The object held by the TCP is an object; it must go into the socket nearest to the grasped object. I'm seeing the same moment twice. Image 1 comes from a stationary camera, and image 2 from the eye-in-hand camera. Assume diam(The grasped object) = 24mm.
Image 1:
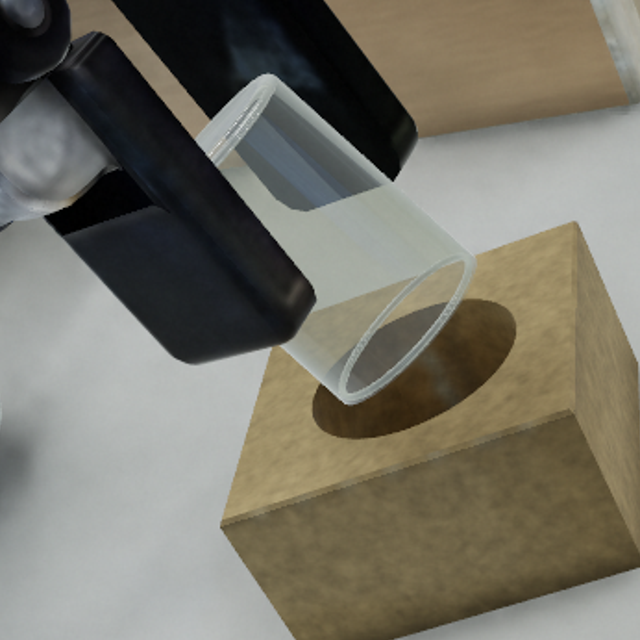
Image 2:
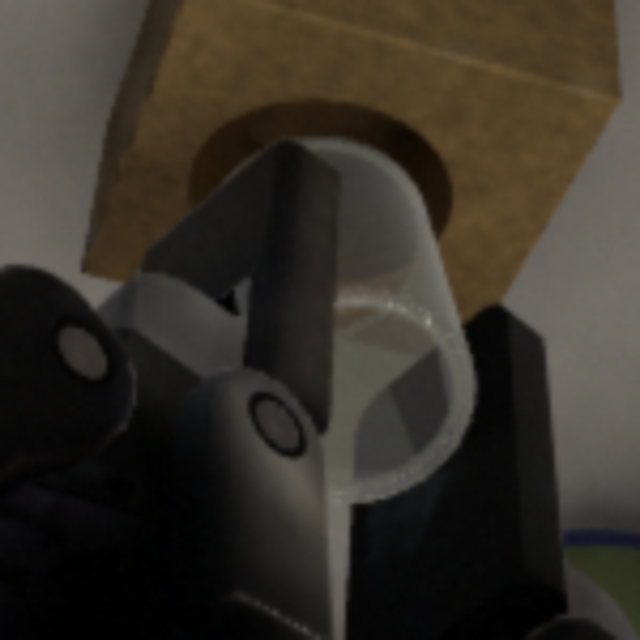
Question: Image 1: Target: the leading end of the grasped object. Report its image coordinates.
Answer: [407, 328]
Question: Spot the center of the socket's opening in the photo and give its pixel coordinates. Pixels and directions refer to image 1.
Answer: [413, 366]
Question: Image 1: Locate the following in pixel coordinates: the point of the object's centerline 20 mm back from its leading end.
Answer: [283, 216]
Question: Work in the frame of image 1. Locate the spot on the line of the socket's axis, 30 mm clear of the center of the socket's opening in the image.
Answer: [301, 156]
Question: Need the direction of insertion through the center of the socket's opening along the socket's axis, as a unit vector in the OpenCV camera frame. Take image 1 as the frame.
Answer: [0.36, 0.72, 0.59]
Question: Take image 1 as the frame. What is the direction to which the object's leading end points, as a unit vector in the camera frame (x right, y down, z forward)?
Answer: [0.69, 0.60, 0.42]
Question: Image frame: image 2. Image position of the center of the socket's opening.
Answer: [320, 195]
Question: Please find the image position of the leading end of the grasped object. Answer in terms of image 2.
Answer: [314, 241]
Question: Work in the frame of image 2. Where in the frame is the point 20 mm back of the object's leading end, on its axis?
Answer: [337, 336]
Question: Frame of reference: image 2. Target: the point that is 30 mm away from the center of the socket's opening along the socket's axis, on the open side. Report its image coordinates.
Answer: [303, 423]
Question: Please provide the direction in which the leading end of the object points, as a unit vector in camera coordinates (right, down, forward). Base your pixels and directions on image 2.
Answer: [-0.11, -0.41, 0.91]
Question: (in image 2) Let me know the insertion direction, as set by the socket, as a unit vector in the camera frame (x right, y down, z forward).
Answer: [0.05, -0.70, 0.72]
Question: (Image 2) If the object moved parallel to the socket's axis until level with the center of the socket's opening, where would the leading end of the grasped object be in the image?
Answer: [317, 206]
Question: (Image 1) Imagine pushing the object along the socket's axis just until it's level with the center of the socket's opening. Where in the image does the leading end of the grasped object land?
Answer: [424, 361]
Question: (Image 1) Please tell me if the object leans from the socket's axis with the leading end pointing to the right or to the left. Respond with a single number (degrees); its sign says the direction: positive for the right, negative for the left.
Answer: 20
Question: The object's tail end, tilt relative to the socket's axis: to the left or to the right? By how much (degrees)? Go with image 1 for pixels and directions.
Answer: 20 degrees left
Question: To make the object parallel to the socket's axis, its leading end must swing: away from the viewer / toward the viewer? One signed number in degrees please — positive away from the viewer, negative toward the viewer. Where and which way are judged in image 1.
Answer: 10
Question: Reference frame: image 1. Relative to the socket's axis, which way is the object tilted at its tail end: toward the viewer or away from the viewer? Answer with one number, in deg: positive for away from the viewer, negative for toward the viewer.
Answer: 10
